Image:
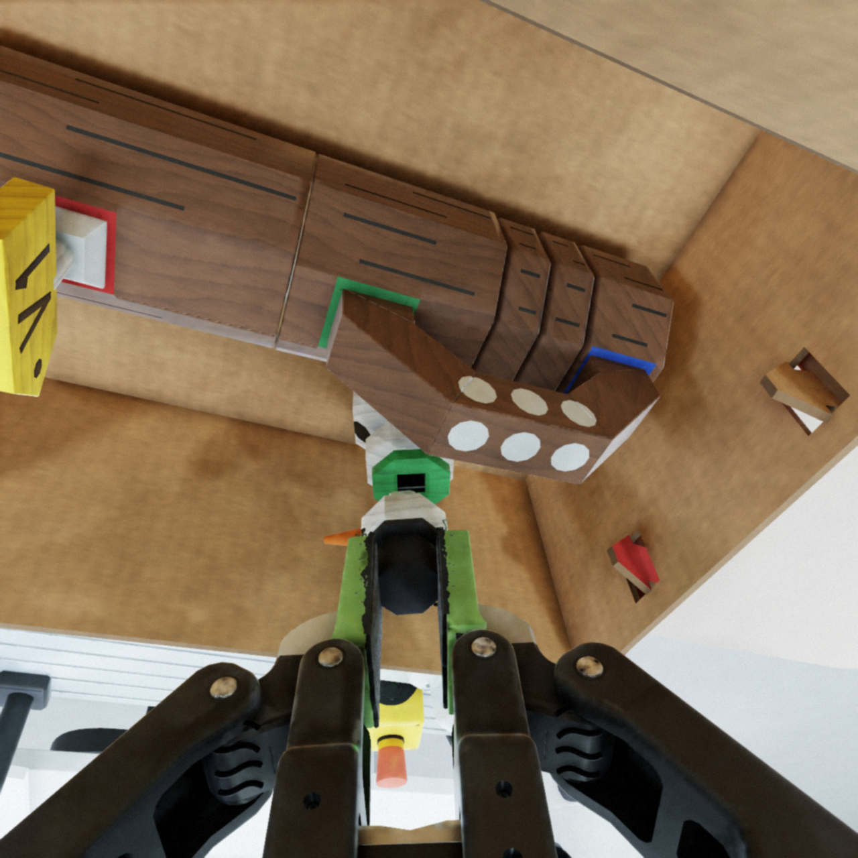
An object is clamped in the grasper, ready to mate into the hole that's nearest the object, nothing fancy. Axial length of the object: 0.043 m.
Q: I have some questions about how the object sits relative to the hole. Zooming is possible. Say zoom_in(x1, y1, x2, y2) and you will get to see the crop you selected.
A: zoom_in(330, 440, 480, 590)
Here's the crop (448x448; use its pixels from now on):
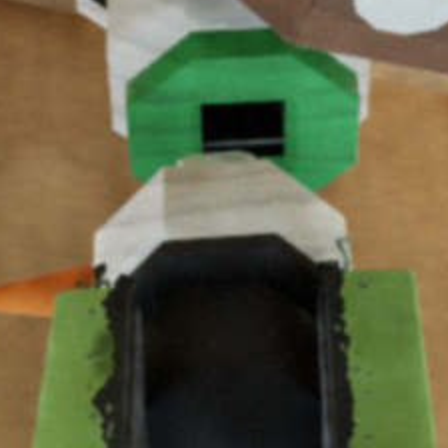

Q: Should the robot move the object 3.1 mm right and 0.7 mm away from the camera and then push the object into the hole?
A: Not yet. Tilt the object's back end 15.8 degrees away from the camera, pivoting on its leading end. Then make that move, and guide it straight in.

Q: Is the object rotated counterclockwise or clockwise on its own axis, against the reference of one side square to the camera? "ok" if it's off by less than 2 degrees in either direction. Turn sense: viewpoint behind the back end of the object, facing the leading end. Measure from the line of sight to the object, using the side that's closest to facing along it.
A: ok
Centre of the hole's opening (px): (243, 138)
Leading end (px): (217, 173)
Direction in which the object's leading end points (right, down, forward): [-0.07, -0.44, 0.90]
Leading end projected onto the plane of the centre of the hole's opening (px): (215, 136)
